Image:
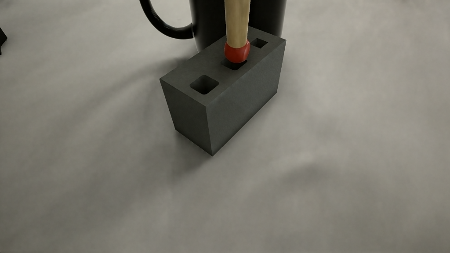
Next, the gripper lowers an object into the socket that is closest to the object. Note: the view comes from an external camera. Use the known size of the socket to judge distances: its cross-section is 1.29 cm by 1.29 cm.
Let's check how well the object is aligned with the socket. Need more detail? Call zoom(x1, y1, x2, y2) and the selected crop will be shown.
zoom(180, 0, 290, 110)
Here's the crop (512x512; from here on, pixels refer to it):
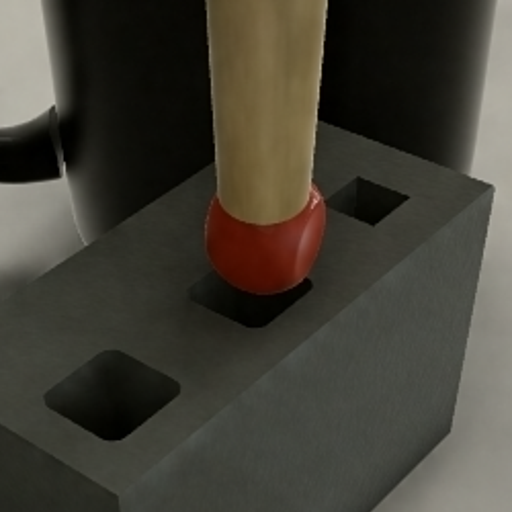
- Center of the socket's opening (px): (249, 288)
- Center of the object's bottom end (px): (264, 269)
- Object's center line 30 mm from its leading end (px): (267, 51)
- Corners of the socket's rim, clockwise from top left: (179, 294), (242, 248), (319, 283), (257, 332)
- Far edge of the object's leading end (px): (264, 238)
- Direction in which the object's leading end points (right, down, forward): [0.03, 0.51, 0.86]
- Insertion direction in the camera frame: [0.03, 0.63, 0.77]
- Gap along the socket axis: 2.4 mm
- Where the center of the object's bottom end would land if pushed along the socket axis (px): (264, 285)

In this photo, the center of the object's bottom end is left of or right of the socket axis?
Right

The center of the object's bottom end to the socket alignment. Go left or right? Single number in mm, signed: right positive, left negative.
-1.9

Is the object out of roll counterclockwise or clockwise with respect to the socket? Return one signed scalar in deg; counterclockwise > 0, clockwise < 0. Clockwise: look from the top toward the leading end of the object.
13.8

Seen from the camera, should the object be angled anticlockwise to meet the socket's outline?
No

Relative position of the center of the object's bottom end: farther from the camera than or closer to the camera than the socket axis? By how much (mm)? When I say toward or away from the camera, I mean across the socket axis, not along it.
Farther, 0.6 mm

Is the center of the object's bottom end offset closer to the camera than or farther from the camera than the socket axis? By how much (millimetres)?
Farther, 0.6 mm

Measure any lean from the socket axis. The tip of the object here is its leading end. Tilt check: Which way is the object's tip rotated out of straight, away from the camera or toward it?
The tip is rotated 8.7° away from the camera.

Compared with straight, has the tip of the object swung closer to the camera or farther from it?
farther

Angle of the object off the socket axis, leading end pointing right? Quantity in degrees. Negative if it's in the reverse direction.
-0.2
